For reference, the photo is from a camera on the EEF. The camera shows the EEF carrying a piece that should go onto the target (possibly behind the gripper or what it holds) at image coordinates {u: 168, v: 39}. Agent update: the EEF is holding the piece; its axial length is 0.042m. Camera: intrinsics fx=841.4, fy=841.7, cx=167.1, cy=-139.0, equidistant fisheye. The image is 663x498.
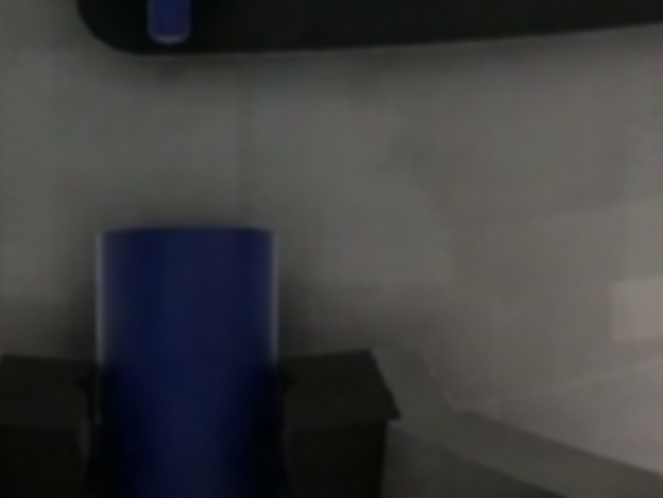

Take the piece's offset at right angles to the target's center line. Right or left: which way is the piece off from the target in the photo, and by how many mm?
Right, 2 mm

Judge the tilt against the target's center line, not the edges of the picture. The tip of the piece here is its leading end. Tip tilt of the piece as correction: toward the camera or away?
As correction, the tip should be tilted 8° toward the camera.

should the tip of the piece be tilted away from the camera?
no

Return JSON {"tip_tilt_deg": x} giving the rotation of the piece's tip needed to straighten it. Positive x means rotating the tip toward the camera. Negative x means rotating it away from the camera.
{"tip_tilt_deg": 8}
